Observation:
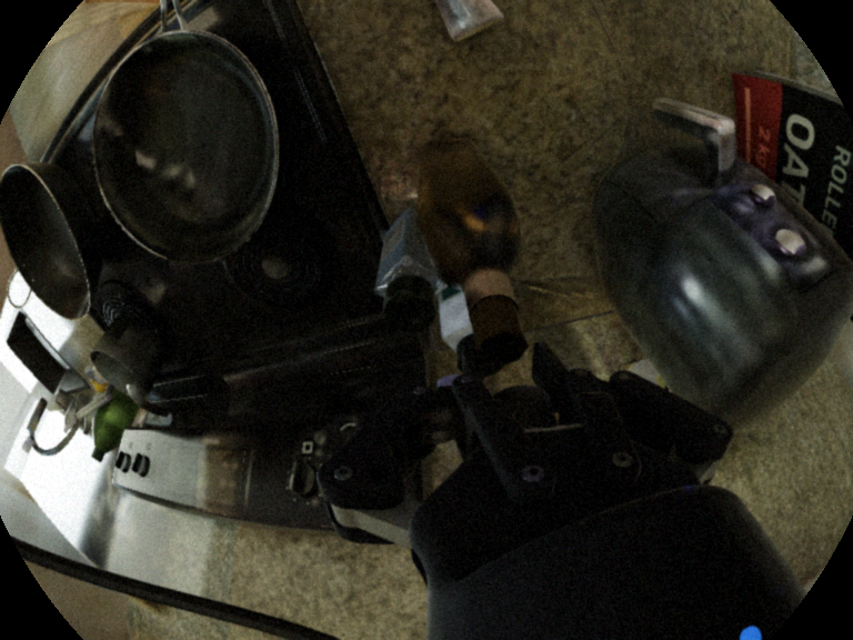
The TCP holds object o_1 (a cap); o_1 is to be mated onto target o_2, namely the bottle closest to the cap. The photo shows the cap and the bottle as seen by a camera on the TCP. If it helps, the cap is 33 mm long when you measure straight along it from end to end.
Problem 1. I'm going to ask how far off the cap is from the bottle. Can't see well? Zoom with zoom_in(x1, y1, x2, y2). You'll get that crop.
zoom_in(460, 310, 600, 450)
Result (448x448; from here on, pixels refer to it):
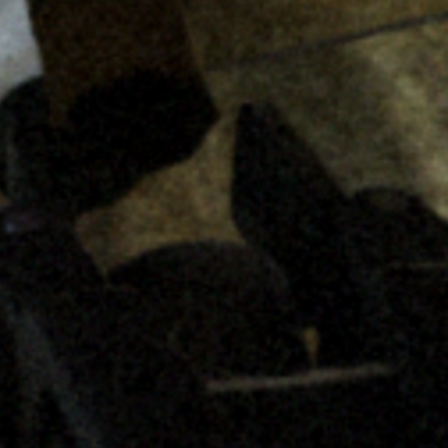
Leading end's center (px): [181, 305]
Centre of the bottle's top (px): [138, 127]
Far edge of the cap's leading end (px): [193, 363]
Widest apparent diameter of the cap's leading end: 216 px
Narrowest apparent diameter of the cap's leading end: 127 px
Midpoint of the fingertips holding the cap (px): [140, 159]
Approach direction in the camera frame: [-0.02, -0.68, 0.73]
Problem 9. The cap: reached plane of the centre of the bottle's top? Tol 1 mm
No
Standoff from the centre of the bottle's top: 0.026 m
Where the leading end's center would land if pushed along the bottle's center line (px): [150, 167]
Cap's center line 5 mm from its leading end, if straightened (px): [188, 335]
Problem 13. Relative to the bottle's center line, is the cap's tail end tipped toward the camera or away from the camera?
Toward
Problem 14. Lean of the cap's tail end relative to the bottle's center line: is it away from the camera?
No
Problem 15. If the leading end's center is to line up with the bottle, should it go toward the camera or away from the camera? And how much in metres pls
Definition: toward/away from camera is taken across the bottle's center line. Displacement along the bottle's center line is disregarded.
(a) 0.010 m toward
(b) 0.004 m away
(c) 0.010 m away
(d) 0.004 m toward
a
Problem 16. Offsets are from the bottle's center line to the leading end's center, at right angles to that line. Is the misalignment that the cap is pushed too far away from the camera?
Yes
